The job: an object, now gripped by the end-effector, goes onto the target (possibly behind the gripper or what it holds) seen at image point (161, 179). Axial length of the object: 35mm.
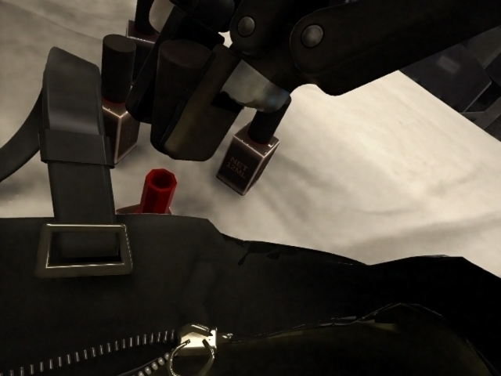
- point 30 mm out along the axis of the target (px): (176, 125)
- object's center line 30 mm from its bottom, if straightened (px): (192, 71)
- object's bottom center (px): (173, 141)
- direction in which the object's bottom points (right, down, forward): [-0.28, 0.67, 0.69]
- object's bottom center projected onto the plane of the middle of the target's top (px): (163, 180)

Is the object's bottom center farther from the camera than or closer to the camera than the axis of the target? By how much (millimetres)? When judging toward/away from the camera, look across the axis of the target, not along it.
0 mm

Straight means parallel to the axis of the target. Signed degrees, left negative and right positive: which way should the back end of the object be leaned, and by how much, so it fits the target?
+4°

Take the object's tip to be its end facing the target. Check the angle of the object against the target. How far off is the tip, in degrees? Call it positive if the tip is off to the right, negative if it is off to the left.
+4°

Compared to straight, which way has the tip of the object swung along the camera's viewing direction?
Toward the camera

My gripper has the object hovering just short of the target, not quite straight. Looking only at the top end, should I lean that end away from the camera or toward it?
Toward the camera.
